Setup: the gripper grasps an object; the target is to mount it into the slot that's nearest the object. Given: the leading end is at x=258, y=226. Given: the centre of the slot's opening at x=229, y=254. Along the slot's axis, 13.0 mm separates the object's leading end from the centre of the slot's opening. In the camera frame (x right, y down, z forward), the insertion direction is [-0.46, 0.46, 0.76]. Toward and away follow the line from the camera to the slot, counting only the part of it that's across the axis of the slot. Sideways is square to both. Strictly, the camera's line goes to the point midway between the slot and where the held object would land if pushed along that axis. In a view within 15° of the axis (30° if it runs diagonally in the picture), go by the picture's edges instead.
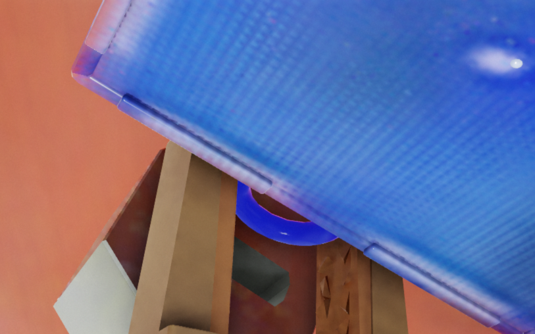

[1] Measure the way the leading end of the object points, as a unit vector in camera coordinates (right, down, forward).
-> [-0.44, 0.42, 0.79]
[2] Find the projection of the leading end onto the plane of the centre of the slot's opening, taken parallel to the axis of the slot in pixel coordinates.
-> x=223, y=259
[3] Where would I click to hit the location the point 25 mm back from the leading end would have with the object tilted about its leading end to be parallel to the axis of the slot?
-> x=341, y=148
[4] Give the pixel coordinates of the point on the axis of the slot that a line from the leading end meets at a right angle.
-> x=264, y=222
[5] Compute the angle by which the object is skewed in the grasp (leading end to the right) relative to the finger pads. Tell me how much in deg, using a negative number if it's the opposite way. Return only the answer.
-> +1.0
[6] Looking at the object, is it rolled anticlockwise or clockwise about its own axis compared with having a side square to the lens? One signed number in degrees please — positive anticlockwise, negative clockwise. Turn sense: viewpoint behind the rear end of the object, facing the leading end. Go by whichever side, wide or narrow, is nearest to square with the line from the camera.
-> +23.0
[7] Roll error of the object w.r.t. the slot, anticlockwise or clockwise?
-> anticlockwise
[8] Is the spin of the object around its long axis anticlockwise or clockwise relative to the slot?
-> anticlockwise
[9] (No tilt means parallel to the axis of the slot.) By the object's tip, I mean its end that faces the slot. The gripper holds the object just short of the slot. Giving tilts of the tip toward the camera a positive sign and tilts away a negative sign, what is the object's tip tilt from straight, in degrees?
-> -3.1°
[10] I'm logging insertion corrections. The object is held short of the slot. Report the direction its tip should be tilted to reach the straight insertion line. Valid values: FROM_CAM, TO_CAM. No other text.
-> TO_CAM
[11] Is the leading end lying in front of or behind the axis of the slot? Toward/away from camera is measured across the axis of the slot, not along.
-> in front
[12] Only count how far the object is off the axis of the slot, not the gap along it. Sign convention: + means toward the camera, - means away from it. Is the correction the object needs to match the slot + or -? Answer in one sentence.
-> The correction is -.
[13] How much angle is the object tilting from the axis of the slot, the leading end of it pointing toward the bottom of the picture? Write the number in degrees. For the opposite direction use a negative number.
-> -1.0
